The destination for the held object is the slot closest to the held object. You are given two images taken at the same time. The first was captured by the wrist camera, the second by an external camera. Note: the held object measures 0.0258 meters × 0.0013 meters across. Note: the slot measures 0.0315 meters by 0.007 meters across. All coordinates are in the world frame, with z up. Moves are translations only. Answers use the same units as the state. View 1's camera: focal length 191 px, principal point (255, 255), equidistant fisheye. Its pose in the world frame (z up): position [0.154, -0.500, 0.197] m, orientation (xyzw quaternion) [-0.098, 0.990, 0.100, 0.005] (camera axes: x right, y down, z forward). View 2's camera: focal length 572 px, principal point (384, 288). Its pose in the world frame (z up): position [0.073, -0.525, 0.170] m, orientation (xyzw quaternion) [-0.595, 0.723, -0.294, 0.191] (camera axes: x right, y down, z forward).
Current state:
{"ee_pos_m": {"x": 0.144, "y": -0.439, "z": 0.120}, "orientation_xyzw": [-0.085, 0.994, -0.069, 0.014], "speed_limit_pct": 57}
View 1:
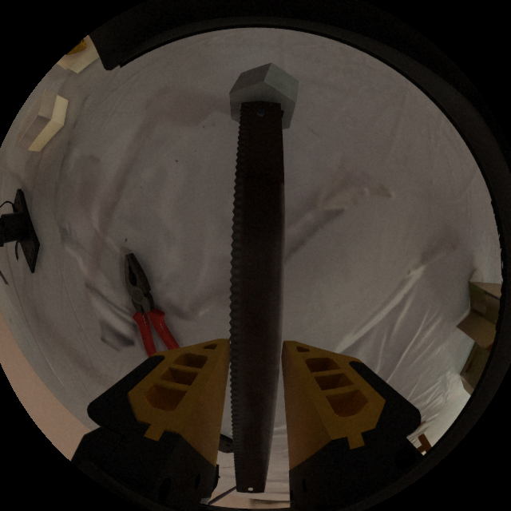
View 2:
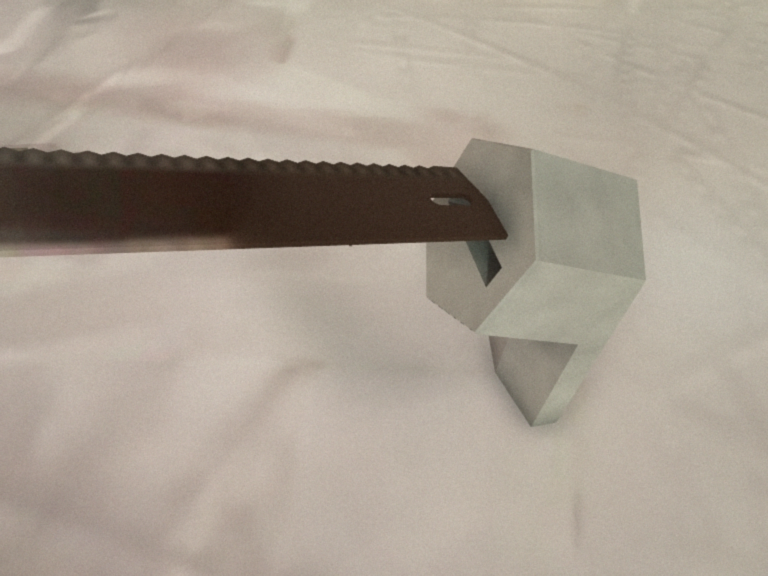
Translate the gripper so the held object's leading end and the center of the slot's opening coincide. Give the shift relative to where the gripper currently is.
{"x": 0.000, "y": 0.002, "z": -0.009}
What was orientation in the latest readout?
[-0.085, 0.994, -0.069, 0.014]
